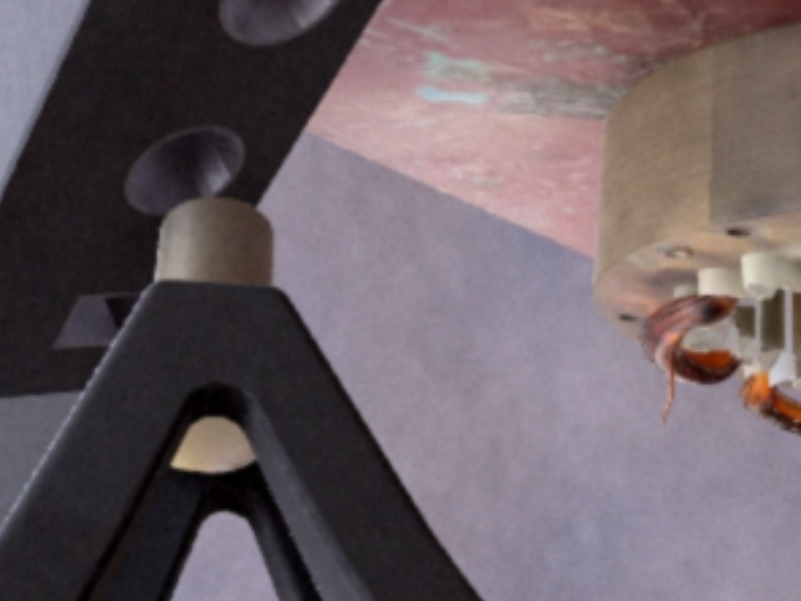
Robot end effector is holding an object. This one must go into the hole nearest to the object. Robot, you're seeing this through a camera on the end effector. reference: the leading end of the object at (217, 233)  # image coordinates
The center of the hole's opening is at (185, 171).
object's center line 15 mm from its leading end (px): (208, 341)
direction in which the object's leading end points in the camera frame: [0.05, -0.70, 0.71]
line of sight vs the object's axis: 51°
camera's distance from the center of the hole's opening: 17.0 cm
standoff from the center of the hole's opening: 11.6 mm
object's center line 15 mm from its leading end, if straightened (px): (268, 336)
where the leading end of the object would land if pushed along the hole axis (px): (182, 161)
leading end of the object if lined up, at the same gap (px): (220, 243)
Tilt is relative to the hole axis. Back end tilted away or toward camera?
toward
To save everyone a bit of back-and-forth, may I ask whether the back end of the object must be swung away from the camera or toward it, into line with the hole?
Away
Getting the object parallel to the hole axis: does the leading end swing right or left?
left
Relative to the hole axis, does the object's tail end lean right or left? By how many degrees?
24° left
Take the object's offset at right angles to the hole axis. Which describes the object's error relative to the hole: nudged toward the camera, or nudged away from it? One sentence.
It's nudged toward the camera.
